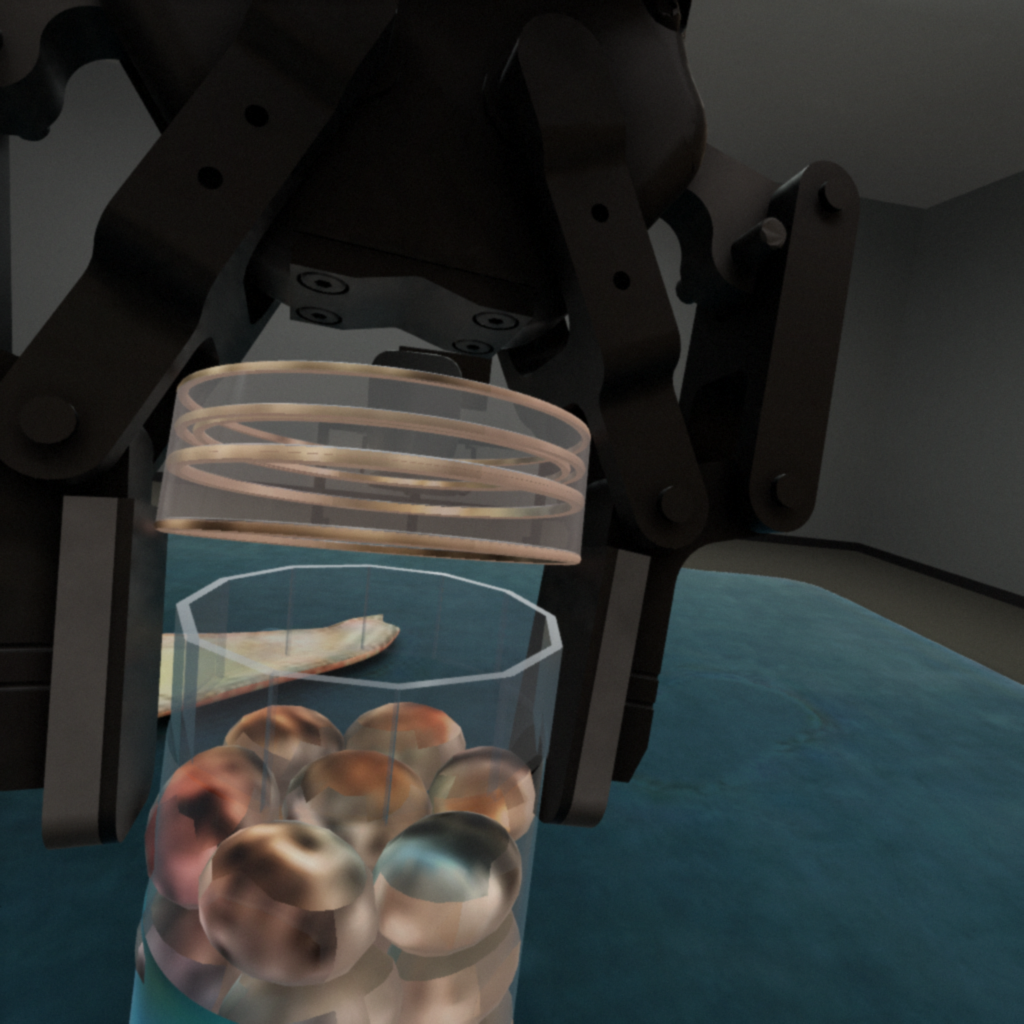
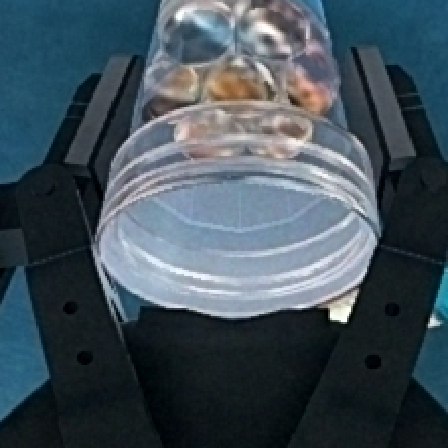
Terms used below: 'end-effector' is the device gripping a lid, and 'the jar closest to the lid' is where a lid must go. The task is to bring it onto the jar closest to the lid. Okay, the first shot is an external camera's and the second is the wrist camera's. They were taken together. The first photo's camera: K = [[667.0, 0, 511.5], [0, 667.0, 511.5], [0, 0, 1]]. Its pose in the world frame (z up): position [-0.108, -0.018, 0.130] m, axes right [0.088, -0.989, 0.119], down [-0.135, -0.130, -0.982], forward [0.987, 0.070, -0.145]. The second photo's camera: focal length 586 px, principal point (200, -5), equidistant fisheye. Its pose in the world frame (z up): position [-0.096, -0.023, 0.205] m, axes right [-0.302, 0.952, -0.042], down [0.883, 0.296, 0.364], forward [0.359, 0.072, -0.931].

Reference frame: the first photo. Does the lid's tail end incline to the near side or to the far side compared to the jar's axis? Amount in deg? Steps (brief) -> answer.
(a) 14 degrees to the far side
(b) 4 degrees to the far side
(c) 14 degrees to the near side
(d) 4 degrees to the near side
If it were straight, the lid would be seen about 77° from end-on
It's seen about 91° from end-on
Its tail end leans 91 - 77 = 14° to the far side, so its leading end points to the near side
So: a
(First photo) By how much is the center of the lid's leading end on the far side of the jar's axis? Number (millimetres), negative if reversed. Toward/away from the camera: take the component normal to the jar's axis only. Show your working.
The first photo: leading end at (379, 550), jar at (380, 610)
The second photo: leading end at (241, 189), jar at (238, 152)
Let g be the gap along the axis, d the offset away from the first photo's camera, and s the offset to the right in the first photo
s ≈ -0.9 mm
In the first photo it looks 8.1 mm out along the axis: 0.95 g + 0.3 d = 8.1
In the second photo it looks 8.0 mm out along the axis: 0.6 g + 0.8 d - 0.08 s = 8.0
Solving: g = 7.1 mm, d = 4.6 mm
So: 4.6
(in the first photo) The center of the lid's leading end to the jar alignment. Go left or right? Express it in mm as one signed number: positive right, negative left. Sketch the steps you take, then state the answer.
Leading end at (379, 550), jar at (380, 610)
Gap along the axis ≈ 7.1 mm
Pushed straight on, it lands at (374, 599)
Its miss has a component of 6.8 px left
Scale that way ≈ 7.52 px/mm
Offset = 6.8 / 7.52 = 0.9 mm
So: 0.9
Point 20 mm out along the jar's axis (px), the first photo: (394, 460)
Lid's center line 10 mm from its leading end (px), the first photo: (386, 478)
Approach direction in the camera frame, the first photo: [-0.12, 0.98, 0.15]
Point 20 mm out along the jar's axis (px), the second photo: (240, 214)
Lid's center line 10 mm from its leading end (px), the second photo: (241, 229)
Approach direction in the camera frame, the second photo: [0.04, -0.36, 0.93]
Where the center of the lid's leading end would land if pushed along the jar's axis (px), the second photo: (241, 168)
